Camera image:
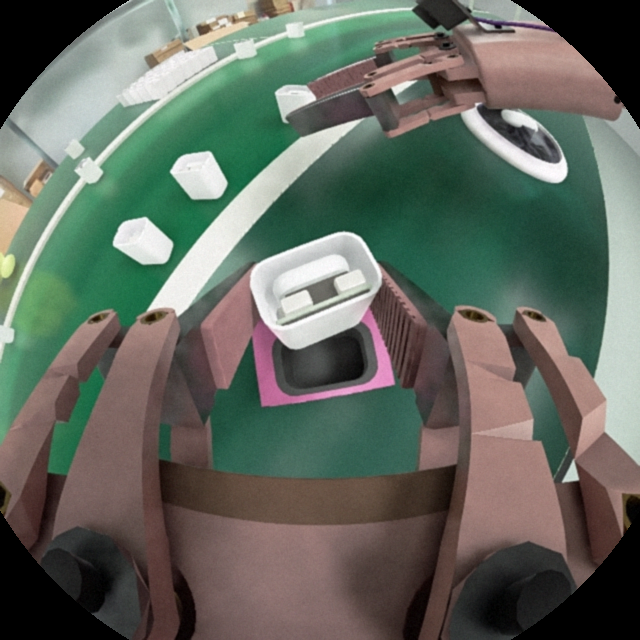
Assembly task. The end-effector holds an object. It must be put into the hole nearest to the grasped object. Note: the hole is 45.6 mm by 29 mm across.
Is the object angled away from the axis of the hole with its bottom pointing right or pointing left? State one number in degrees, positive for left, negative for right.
5

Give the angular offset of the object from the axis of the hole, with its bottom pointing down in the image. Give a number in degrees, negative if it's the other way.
1

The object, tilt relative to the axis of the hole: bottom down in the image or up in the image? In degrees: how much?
Down, 1°

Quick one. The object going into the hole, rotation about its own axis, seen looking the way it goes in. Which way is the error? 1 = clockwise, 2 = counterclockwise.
2

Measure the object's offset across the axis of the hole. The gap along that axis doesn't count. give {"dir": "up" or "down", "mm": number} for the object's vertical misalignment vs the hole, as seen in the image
{"dir": "up", "mm": 21.0}

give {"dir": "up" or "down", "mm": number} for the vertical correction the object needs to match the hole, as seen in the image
{"dir": "down", "mm": 21.0}

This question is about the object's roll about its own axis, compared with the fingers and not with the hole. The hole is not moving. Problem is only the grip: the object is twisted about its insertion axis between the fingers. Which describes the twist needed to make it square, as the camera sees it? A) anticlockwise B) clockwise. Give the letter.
B

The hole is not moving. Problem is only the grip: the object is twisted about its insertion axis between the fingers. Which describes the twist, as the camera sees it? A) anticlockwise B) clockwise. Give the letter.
A

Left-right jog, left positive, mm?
-2.0 mm
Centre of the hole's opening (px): (323, 358)
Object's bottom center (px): (317, 314)
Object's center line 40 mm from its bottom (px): (315, 283)
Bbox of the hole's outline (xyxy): [281, 327, 368, 388]
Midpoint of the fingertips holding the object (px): (316, 282)
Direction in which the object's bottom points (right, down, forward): [0.01, 0.26, 0.96]

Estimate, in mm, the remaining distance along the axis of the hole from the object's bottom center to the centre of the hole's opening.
Can't tell exactly from nearly end-on: roughly 3 to 18 mm. A look from the side would settle it.
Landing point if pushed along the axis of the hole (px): (320, 320)
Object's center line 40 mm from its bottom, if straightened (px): (306, 285)
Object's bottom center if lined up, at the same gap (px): (321, 355)
